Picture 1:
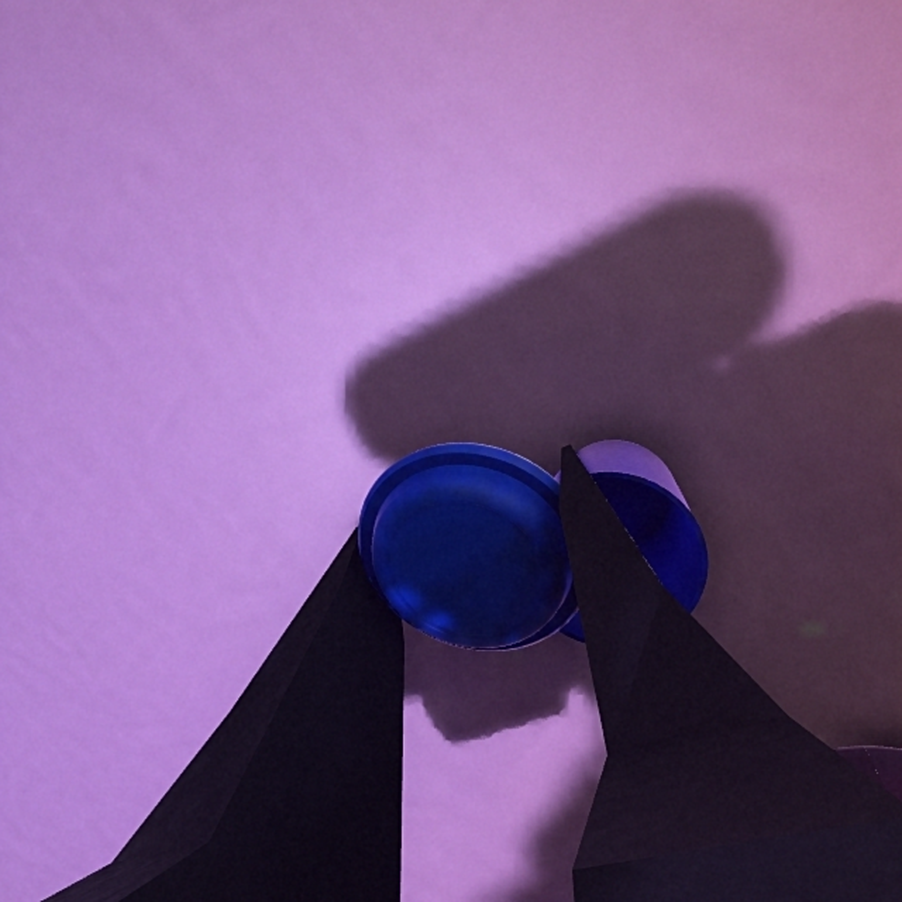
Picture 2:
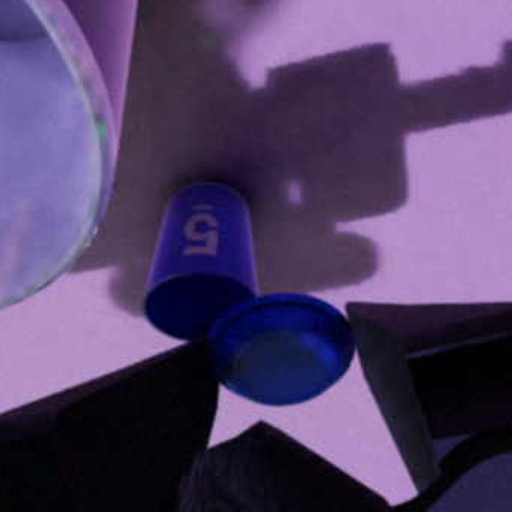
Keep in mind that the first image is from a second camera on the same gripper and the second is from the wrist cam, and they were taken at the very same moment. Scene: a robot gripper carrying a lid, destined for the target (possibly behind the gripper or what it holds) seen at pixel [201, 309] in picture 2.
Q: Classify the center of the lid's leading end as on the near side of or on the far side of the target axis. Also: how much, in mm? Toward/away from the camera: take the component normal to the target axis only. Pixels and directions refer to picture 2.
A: 6.5 mm to the far side

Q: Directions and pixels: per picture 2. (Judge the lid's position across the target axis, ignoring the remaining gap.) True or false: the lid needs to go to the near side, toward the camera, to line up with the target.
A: True

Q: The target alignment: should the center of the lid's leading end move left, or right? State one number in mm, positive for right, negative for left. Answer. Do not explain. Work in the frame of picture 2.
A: -20.5

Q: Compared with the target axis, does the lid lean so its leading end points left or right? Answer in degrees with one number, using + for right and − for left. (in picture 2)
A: -3

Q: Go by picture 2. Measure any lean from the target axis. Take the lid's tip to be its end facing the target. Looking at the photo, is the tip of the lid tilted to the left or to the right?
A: To the left.

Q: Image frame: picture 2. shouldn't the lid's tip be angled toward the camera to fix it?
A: yes

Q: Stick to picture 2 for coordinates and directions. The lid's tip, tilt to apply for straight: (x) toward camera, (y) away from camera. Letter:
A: x

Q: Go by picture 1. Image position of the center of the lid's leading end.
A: [474, 547]

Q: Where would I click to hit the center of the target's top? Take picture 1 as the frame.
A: [609, 562]

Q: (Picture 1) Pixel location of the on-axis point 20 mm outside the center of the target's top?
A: [605, 617]

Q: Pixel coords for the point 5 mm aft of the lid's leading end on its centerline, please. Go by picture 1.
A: [467, 564]

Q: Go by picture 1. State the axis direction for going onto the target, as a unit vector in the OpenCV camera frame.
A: [0.22, -0.25, 0.94]

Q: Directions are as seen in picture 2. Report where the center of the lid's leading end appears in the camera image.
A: [280, 346]

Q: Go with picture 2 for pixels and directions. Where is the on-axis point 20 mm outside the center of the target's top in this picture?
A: [196, 381]

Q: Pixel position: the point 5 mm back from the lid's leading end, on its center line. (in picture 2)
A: [282, 361]

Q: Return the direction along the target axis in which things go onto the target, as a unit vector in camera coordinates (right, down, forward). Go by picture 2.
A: [0.02, -0.65, 0.76]

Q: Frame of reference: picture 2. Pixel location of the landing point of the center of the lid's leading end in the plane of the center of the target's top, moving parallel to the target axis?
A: [279, 325]

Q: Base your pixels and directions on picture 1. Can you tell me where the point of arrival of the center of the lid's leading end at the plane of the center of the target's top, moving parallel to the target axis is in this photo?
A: [481, 534]
